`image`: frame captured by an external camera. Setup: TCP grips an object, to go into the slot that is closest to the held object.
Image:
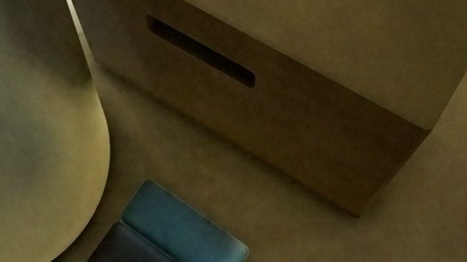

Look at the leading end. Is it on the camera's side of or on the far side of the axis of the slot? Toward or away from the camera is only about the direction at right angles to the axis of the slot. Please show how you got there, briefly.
Leading end at (197, 213), slot at (199, 50)
Gap along the axis ≈ 27.8 mm
Pushed straight in, it lands at (266, 107)
Its miss has a component of 10.2 px away from the camera
Scale that way ≈ 1.57 px/mm
Offset = 10.2 / 1.57 = 6.5 mm
Answer: Far side

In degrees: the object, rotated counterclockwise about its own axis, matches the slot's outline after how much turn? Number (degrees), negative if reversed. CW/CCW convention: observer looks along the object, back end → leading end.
6

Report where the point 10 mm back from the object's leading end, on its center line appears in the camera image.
(170, 253)

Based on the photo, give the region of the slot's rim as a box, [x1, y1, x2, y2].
[144, 12, 255, 90]

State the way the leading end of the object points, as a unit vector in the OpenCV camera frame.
[0.59, -0.77, 0.25]

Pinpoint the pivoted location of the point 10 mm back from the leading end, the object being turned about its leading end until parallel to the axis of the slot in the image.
(170, 253)

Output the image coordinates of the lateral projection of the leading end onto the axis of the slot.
(124, 155)
